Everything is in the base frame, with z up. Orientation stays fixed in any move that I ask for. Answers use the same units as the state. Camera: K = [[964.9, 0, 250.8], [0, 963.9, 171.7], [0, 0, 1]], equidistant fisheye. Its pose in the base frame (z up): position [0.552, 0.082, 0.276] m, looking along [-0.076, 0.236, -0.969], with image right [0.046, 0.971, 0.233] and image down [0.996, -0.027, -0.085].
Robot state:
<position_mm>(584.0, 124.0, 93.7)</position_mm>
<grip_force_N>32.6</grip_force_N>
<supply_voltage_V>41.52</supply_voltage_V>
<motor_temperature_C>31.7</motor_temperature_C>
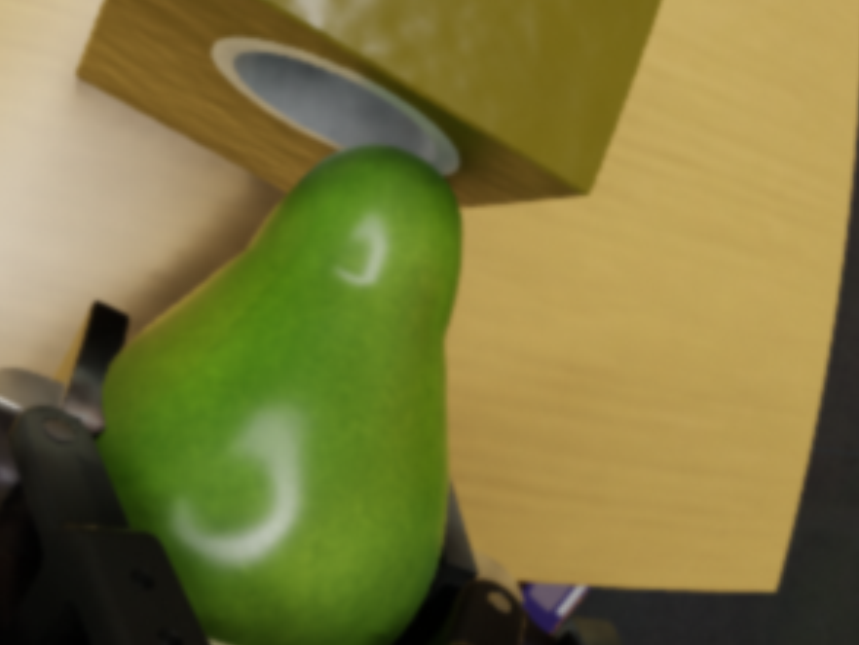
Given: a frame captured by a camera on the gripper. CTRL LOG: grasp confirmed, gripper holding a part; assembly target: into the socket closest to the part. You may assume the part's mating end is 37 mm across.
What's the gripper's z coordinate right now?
93.7
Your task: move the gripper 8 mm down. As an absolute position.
(584.0, 124.0, 85.7)
